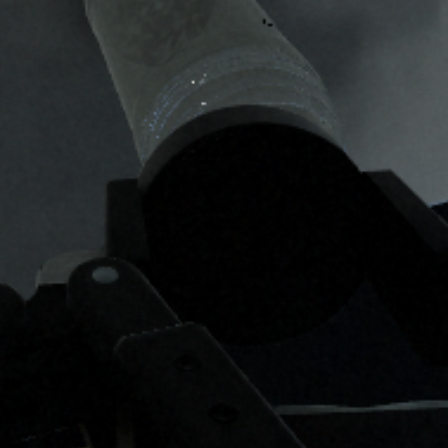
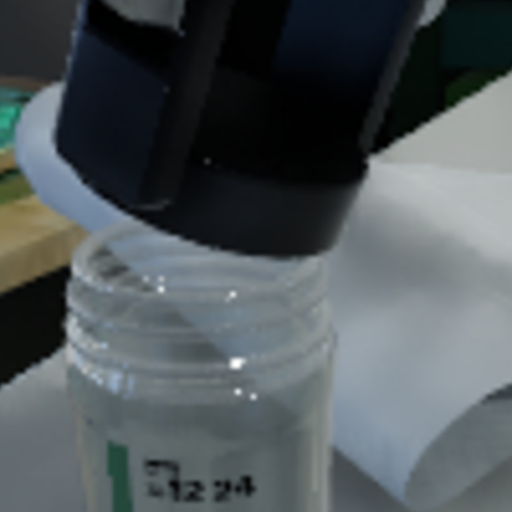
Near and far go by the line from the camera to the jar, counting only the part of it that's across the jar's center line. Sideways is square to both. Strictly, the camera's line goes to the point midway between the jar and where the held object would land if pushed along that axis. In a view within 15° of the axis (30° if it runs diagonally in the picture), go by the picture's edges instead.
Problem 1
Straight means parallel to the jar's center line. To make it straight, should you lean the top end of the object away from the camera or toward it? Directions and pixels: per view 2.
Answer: away
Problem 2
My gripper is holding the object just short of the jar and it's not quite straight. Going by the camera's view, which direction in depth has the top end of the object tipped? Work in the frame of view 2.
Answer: Toward the camera
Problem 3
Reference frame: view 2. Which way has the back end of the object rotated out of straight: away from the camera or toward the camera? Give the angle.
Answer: Toward the camera, 5°
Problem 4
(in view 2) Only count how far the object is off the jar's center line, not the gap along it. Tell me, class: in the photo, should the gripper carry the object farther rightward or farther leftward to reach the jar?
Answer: It should carry it farther leftward.
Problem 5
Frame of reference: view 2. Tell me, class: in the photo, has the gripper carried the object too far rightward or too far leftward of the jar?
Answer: It has carried it too far rightward.
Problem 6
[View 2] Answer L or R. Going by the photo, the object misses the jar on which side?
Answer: R
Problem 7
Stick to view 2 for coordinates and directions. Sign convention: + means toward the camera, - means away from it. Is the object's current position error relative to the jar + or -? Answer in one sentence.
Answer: The error is -.
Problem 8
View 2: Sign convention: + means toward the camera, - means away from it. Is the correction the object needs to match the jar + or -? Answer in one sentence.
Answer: The correction is +.
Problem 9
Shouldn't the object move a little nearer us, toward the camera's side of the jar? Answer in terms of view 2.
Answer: Yes
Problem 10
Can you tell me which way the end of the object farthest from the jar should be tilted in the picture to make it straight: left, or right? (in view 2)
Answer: Left
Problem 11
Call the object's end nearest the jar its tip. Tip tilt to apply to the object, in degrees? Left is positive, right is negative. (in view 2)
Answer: -19°
